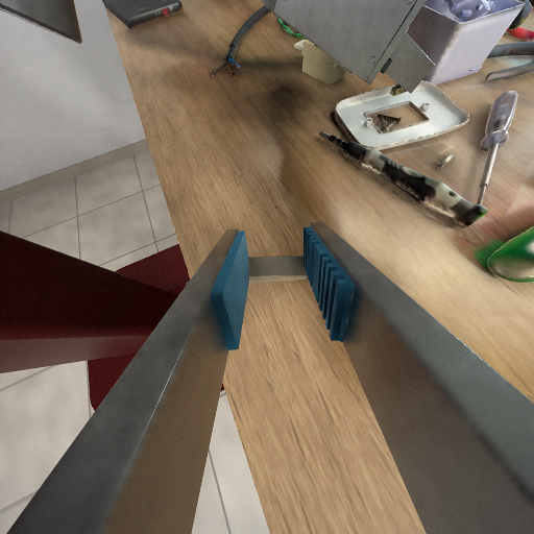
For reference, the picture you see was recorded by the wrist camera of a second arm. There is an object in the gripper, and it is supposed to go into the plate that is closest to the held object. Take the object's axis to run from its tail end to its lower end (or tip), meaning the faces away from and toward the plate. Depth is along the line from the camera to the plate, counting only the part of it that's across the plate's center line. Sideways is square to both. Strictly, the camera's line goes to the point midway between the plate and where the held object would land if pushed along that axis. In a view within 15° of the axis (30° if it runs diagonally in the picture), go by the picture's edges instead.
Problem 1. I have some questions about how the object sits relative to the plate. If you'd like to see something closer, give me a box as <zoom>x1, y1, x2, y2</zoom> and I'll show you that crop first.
<zoom>290, 0, 500, 210</zoom>
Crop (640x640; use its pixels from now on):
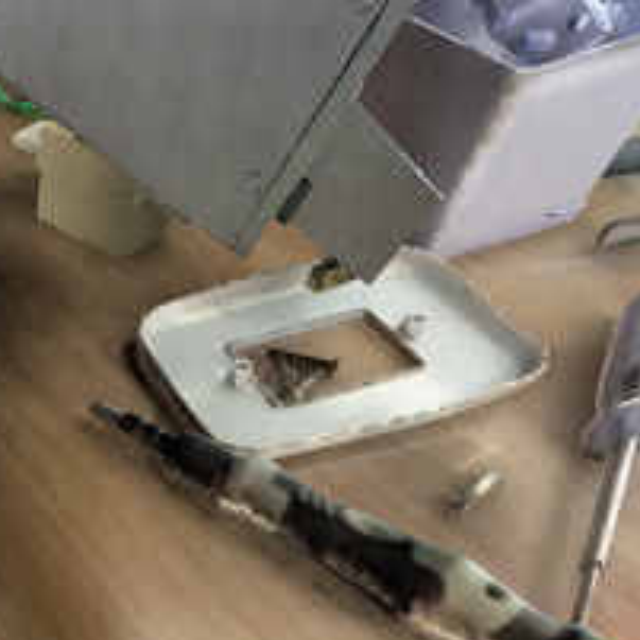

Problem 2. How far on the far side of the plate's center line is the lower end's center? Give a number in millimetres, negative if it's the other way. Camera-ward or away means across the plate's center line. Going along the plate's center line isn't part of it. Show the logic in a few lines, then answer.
Lower end at (338, 279), plate at (332, 340)
Gap along the axis ≈ 9.1 mm
Pushed straight in, it lands at (323, 310)
Its miss has a component of 28.3 px to the far side
Scale that way ≈ 1.68 px/mm
Offset = 28.3 / 1.68 = 16.8 mm
Final answer: +16.8

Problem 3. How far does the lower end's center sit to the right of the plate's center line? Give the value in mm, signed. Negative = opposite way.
-8.3

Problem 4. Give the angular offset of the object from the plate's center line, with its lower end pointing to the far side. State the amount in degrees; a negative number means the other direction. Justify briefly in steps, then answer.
Lower end at (338, 279)
10 mm back along its center line: (352, 244)
If it were straight, that would be at (357, 243)
The difference has a component of 1.5 px to the near side
At about 1.69 px/mm, that's 1.5 / 1.69 = 0.9 mm
Its tail end leans asin(0.9 / 10) = 5° that way, so its lower end points to the far side
Final answer: +5

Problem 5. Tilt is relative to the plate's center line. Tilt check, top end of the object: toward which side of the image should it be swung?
Right

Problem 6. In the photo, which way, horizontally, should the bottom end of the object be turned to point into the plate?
Left

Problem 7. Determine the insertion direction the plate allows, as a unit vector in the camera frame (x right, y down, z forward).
[0.06, 0.35, 0.94]

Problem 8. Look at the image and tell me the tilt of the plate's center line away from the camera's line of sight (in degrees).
64 deg

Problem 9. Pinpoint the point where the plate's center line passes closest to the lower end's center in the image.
(348, 310)
